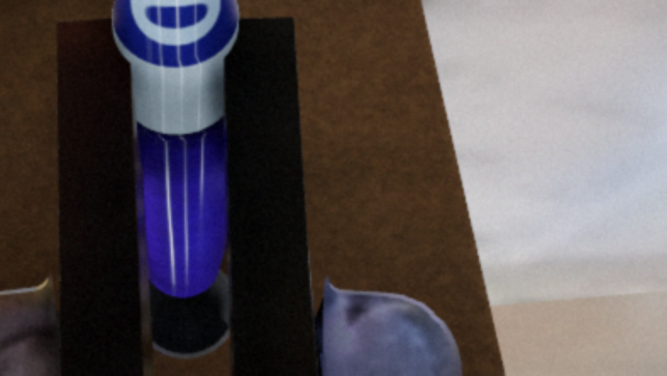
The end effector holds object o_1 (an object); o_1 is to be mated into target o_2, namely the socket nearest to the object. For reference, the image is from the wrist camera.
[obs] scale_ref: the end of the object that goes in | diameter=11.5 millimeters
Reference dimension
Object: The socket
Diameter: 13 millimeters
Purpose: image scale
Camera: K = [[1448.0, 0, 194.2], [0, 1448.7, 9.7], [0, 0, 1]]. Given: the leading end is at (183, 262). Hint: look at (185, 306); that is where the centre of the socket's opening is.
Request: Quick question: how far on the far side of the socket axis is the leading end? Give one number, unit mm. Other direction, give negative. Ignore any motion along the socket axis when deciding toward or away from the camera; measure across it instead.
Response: -0.2

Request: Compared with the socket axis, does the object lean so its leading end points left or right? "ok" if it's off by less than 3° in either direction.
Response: ok

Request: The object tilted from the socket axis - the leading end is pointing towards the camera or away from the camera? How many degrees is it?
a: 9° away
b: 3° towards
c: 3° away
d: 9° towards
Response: b

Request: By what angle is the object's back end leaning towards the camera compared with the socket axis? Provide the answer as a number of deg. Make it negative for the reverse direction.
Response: -3
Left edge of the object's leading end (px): (144, 264)
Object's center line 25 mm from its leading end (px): (180, 169)
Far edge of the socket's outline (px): (182, 261)
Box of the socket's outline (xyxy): [138, 261, 233, 353]
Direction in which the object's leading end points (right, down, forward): [0.01, 0.56, 0.83]
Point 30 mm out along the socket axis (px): (180, 220)
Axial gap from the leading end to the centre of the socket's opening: 17.0 mm
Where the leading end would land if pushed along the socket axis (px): (185, 308)
